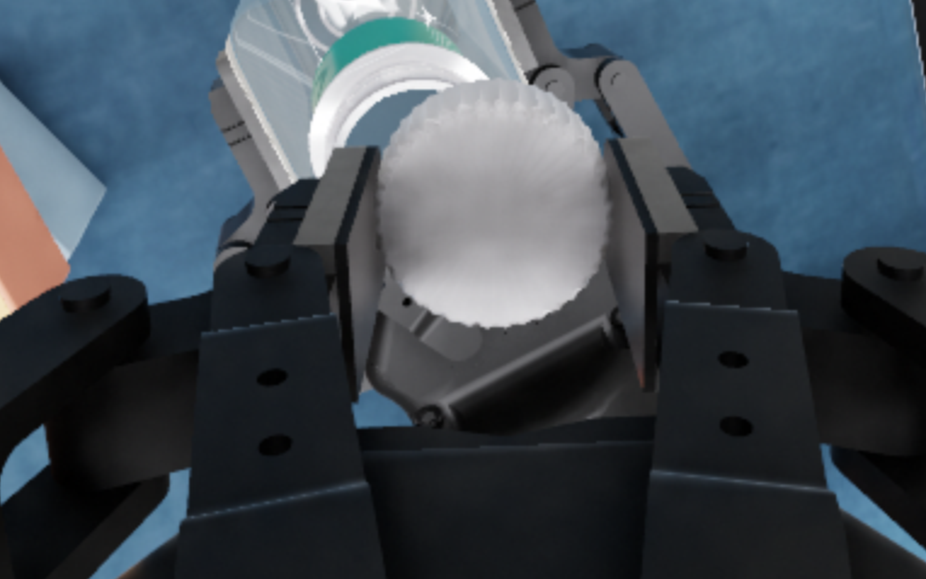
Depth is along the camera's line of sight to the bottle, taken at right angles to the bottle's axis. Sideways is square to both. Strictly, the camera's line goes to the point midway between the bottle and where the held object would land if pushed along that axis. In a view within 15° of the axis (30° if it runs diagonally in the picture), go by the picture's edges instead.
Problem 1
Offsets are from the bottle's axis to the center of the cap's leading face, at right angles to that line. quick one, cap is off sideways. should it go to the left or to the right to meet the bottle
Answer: to the left
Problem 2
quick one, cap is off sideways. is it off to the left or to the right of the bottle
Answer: to the right
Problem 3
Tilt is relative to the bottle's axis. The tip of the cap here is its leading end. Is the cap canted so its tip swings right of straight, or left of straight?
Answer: Right
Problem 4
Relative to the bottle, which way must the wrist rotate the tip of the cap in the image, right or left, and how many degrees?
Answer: Left, 10 degrees
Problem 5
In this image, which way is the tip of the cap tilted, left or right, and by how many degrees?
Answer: Right, 10 degrees
